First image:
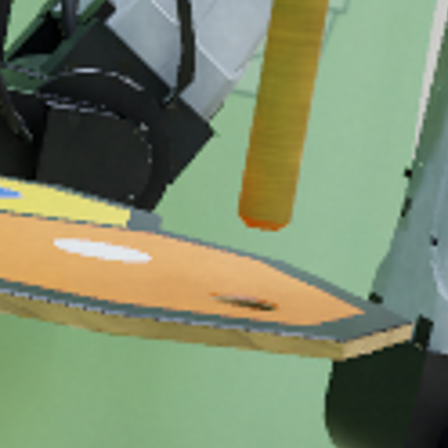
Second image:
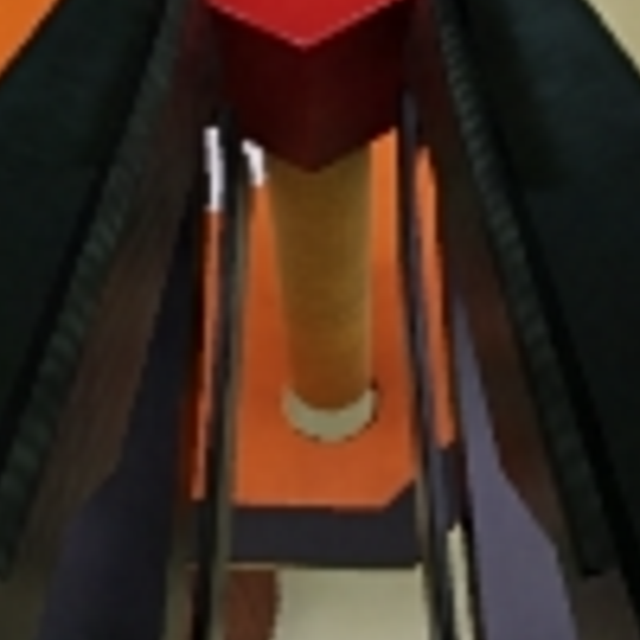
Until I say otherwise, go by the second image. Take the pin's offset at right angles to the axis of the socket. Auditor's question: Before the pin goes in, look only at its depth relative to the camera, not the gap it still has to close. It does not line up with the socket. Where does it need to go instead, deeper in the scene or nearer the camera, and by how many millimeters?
Deeper in the scene, 1.6 mm
